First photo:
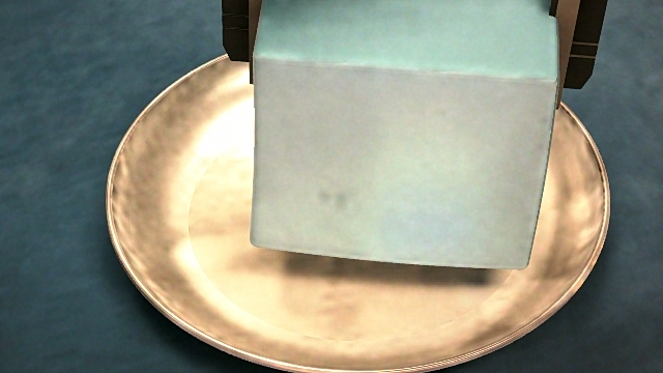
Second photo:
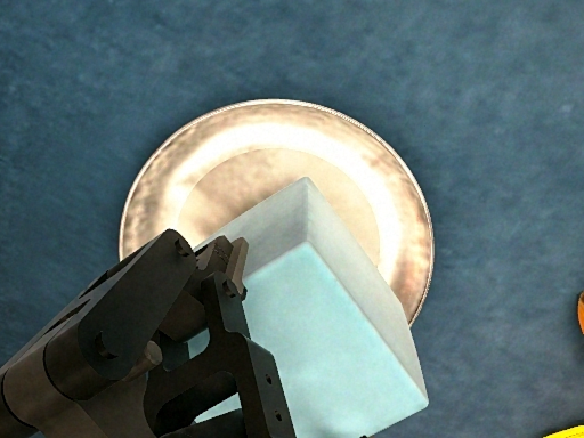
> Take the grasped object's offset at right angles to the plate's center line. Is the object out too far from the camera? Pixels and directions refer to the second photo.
Yes
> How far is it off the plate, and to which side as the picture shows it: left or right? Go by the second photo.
6 mm to the right
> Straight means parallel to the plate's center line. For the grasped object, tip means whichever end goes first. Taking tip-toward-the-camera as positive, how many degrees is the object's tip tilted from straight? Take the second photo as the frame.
3 degrees
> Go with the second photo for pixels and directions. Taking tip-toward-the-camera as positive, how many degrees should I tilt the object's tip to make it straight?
-3 degrees
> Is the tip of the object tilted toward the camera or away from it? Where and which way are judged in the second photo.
toward
